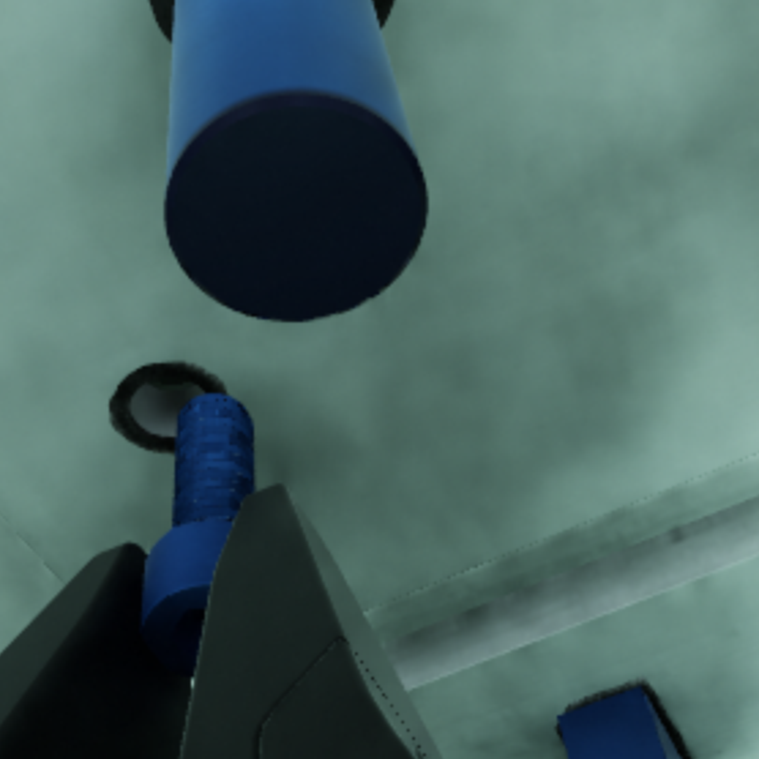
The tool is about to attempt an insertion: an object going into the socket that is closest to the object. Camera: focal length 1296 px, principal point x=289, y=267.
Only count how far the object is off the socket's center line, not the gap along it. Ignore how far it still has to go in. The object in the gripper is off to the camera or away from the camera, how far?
To the camera, 2.0 mm.
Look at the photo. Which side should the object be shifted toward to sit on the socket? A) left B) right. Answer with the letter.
A
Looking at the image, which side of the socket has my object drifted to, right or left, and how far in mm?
Right, 4.7 mm
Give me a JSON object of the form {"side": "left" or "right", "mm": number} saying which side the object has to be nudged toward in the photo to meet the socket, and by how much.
{"side": "left", "mm": 4.7}
